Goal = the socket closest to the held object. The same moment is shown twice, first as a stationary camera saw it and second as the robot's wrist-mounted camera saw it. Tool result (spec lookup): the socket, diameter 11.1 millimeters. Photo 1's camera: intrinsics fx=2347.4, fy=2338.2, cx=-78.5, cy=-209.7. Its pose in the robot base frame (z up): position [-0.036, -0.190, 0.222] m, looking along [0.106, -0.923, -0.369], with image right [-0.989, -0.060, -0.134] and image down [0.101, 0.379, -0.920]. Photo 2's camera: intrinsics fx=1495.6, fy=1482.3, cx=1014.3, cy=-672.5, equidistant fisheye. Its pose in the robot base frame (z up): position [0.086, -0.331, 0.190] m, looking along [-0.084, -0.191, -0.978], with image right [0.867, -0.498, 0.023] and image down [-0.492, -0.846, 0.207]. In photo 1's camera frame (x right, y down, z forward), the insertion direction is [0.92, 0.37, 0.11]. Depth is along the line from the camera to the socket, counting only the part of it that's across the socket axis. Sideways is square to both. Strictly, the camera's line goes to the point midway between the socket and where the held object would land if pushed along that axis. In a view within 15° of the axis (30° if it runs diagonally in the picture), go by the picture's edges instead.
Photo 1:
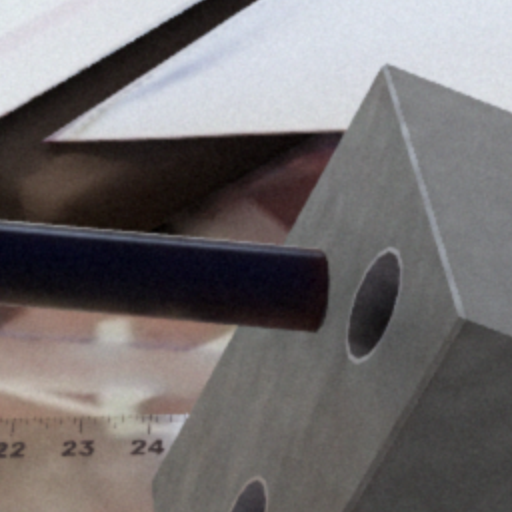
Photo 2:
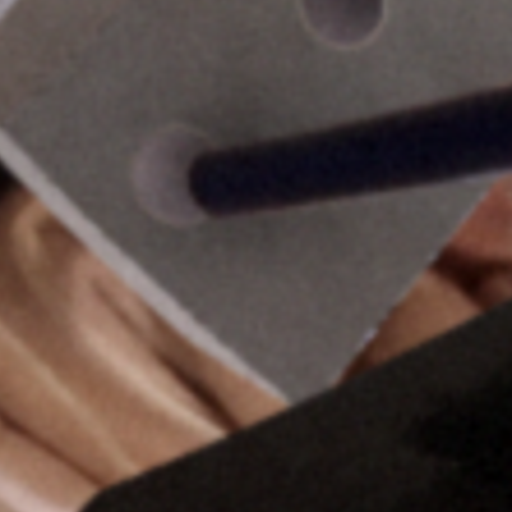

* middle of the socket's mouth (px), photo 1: [373, 304]
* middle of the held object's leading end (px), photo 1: [322, 290]
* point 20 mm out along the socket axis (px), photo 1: [190, 235]
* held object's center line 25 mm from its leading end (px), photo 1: [74, 268]
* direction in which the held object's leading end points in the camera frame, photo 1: [1.00, 0.09, 0.00]
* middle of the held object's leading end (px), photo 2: [217, 184]
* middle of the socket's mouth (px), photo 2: [179, 175]
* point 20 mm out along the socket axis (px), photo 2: [240, 201]
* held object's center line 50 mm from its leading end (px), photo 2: [505, 129]
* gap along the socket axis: 4.5 mm
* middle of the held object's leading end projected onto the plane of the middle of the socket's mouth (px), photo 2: [204, 179]
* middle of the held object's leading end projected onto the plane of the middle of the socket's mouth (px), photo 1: [362, 305]
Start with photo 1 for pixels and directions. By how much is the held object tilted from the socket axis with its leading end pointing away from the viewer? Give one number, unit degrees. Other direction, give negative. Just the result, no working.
-8
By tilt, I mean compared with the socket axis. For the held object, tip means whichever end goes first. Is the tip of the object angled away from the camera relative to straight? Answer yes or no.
no
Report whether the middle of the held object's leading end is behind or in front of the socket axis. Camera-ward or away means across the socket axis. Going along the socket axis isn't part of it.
behind
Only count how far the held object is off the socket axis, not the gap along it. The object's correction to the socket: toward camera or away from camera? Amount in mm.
Toward camera, 2.9 mm.
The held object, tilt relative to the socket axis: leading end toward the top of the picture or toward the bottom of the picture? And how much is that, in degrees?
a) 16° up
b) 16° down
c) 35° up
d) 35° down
a
